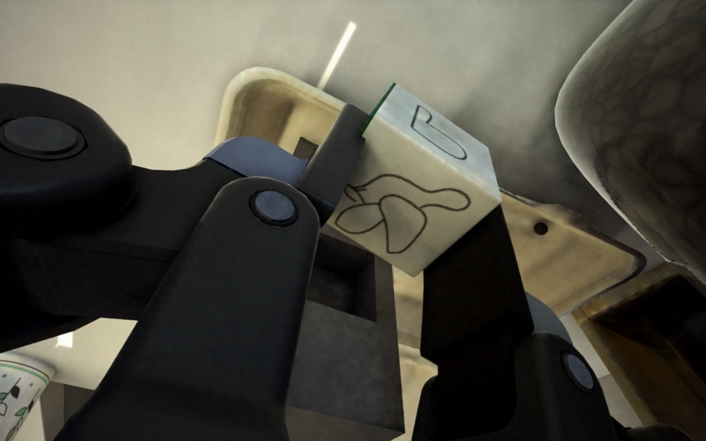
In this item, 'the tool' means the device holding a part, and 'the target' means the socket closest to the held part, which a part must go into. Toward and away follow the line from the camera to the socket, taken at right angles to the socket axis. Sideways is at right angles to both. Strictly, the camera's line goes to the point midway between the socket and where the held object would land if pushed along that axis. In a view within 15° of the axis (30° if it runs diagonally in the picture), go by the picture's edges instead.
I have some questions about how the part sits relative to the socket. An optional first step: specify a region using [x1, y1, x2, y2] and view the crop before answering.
[250, 70, 540, 360]
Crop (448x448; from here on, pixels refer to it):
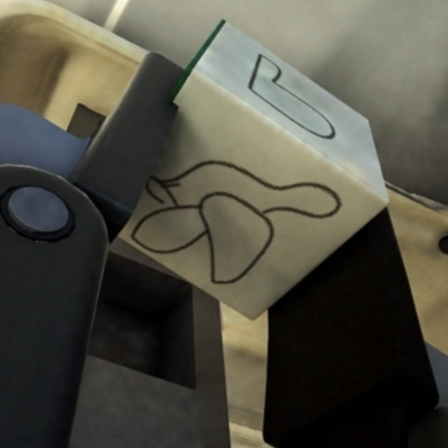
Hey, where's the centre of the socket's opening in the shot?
(129, 307)
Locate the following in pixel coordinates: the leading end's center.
(191, 225)
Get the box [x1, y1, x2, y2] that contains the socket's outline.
[41, 235, 195, 390]
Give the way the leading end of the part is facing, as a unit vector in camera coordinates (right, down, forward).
[-0.48, 0.64, 0.60]
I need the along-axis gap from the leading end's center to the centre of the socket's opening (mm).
26.2 mm
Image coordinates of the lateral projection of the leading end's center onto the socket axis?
(188, 224)
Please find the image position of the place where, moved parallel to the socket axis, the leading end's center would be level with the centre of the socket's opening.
(132, 308)
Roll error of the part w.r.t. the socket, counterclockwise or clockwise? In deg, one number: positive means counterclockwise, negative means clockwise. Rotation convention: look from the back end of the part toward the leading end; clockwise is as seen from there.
-14
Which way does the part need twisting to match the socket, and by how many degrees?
Counterclockwise, 14°
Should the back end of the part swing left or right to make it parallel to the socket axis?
Left
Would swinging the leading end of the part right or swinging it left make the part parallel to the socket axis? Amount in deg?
Right, 2°
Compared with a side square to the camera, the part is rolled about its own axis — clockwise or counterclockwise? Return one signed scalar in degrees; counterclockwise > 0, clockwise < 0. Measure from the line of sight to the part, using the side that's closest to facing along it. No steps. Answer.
+10
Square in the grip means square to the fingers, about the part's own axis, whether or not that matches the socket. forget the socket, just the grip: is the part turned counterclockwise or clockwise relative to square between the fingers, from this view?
clockwise
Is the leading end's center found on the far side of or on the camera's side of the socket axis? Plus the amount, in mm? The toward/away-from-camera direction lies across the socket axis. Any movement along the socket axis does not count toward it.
Far side, 0.4 mm
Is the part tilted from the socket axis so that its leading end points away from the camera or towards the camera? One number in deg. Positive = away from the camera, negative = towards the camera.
+2
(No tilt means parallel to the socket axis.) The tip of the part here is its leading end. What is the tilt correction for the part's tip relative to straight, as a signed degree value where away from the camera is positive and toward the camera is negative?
-2°
